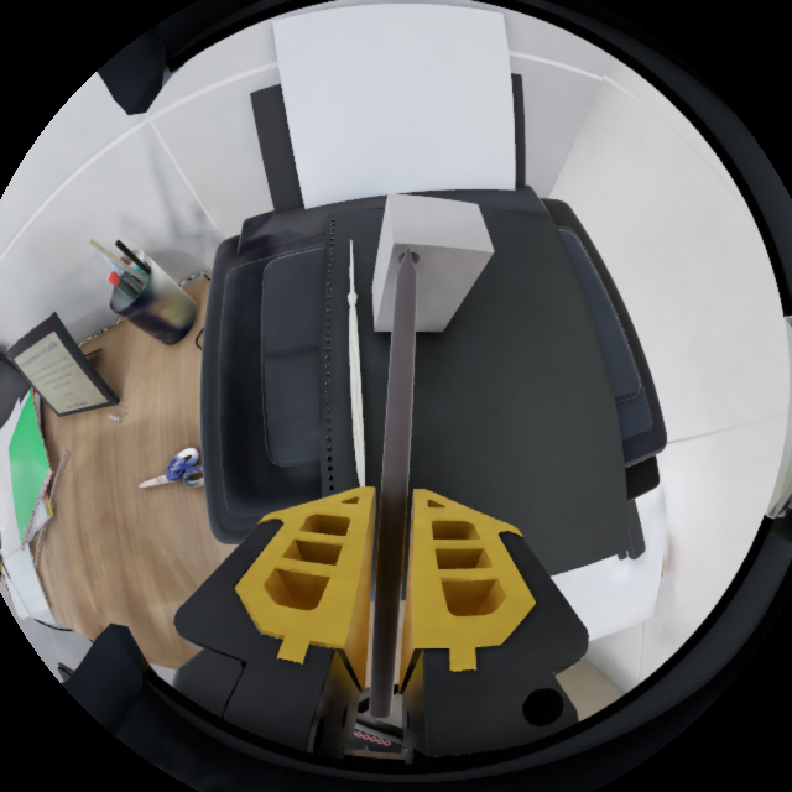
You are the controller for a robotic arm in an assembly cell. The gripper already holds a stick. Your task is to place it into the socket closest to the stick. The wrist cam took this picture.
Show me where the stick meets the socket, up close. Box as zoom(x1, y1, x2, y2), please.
zoom(320, 190, 450, 320)
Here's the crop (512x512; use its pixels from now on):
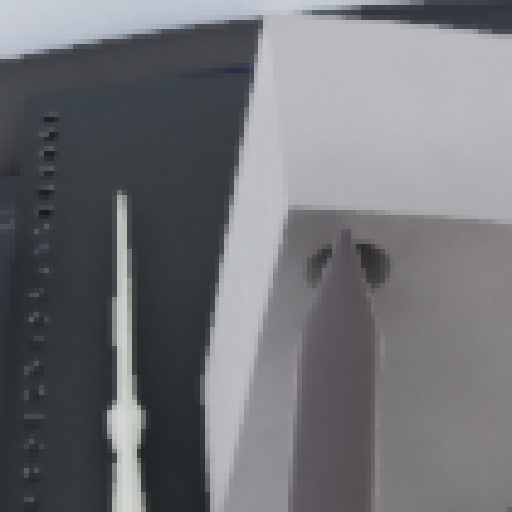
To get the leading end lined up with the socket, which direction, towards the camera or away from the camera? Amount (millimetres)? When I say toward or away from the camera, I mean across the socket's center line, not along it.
9 mm away
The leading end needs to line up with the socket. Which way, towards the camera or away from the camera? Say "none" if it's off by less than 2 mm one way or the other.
away
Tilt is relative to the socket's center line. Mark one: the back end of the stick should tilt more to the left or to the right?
right
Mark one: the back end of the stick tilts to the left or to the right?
left
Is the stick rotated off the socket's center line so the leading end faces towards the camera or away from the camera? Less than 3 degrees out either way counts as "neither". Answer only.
neither
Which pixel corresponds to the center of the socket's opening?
(348, 269)
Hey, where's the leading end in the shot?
(345, 229)
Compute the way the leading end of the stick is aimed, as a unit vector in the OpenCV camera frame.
[0.06, -0.97, 0.25]
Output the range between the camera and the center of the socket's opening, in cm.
13.8 cm
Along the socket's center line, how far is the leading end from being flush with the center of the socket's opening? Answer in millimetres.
2 mm
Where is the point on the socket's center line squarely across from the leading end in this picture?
(349, 280)
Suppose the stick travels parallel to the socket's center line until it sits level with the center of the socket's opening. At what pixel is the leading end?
(344, 218)
